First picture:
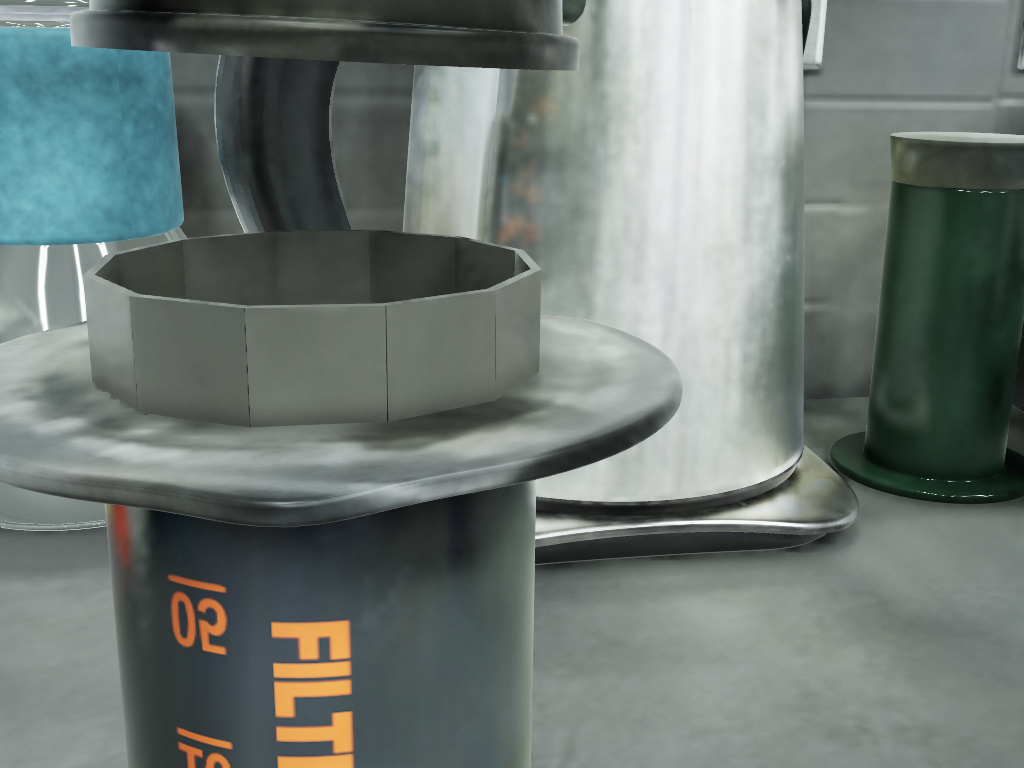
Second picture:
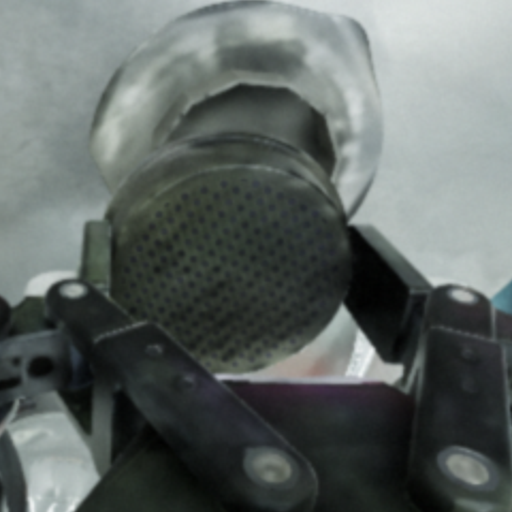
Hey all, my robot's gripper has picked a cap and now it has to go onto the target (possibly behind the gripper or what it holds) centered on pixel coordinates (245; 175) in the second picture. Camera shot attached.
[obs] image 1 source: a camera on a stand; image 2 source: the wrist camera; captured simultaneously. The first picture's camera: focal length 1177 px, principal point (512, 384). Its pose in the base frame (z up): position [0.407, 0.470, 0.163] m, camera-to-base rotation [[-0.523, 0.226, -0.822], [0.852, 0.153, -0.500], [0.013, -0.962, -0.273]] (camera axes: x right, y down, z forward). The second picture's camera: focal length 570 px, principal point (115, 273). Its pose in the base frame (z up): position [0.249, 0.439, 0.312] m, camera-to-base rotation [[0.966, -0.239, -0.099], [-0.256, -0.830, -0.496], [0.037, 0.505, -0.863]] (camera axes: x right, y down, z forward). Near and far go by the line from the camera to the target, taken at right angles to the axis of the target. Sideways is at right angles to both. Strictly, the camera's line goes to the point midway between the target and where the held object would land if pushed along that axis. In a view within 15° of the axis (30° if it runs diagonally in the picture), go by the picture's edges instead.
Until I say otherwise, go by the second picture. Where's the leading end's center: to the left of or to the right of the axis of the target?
Left
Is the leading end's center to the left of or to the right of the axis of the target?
Left
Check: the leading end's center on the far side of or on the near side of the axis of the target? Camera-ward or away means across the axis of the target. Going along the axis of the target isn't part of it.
Far side
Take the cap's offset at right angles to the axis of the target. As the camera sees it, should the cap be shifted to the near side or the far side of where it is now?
the near side
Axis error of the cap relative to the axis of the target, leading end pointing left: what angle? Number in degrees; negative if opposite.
-1.1
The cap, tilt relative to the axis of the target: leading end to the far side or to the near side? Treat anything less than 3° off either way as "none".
none
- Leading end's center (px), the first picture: (332, 61)
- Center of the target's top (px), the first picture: (318, 261)
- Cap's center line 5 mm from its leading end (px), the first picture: (332, 26)
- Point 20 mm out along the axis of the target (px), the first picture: (314, 117)
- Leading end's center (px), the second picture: (219, 250)
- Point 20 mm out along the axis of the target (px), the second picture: (260, 199)
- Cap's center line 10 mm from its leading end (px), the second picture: (225, 266)
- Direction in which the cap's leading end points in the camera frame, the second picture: [-0.01, -0.50, 0.87]
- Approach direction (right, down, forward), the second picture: [-0.04, -0.50, 0.86]
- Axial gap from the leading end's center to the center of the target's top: 27.3 mm
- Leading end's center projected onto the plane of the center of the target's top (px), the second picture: (203, 213)
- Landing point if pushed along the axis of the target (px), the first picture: (337, 241)
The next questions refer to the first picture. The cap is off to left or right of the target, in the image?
Right
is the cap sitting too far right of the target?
yes
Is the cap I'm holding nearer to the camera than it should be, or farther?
It's farther than it should be.
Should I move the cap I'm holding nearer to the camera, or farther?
I should move it nearer.
